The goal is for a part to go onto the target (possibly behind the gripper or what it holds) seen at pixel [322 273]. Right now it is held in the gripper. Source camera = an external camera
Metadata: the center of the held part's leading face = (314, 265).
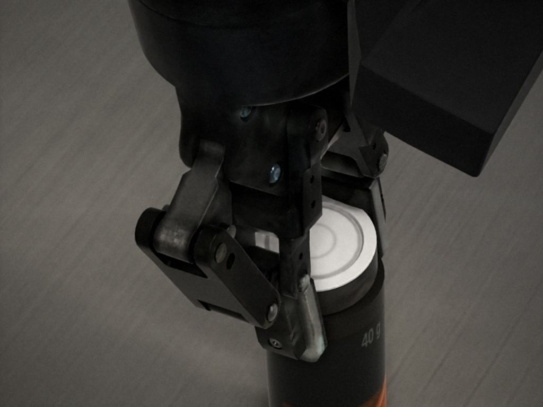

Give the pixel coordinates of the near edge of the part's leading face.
(317, 315)
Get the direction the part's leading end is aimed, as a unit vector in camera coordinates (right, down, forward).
[0.06, 0.65, 0.76]
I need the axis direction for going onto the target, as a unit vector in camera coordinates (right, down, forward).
[0.05, 0.70, 0.71]
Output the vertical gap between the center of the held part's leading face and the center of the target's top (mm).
3 mm
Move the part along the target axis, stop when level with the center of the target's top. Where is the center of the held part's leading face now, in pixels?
(315, 272)
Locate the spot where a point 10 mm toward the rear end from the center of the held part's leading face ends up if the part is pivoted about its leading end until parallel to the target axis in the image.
(313, 244)
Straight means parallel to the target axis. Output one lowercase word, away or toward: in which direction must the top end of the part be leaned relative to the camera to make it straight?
away
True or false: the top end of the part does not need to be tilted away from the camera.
False
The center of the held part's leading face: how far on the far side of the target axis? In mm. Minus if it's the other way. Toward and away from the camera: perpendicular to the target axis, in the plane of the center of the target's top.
1
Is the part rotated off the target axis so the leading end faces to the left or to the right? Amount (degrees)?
right, 1°
